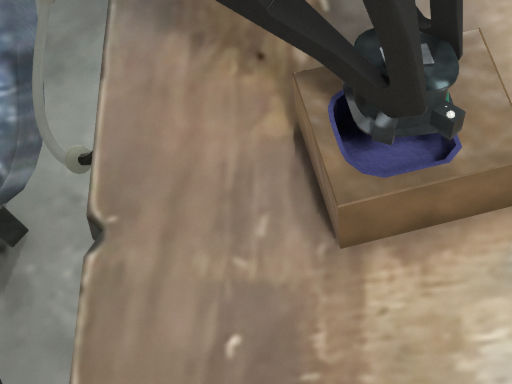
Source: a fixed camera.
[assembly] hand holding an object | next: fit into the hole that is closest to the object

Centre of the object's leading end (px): [399, 104]
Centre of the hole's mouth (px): [392, 125]
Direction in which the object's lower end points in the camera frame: [-0.08, 0.67, 0.74]
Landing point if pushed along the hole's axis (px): [400, 127]
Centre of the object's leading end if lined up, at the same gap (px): [391, 102]
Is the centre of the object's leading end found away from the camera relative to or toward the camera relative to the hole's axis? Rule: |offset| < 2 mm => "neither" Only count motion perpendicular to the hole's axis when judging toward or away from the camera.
neither
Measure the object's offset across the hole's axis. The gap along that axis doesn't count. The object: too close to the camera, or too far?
Too close
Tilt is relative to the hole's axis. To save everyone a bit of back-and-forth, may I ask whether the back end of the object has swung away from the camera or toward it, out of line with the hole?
Away
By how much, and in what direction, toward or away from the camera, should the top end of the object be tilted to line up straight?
7° toward the camera
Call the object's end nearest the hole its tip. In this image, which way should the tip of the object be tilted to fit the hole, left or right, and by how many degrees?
Right, 9 degrees
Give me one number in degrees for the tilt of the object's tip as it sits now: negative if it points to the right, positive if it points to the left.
+9°
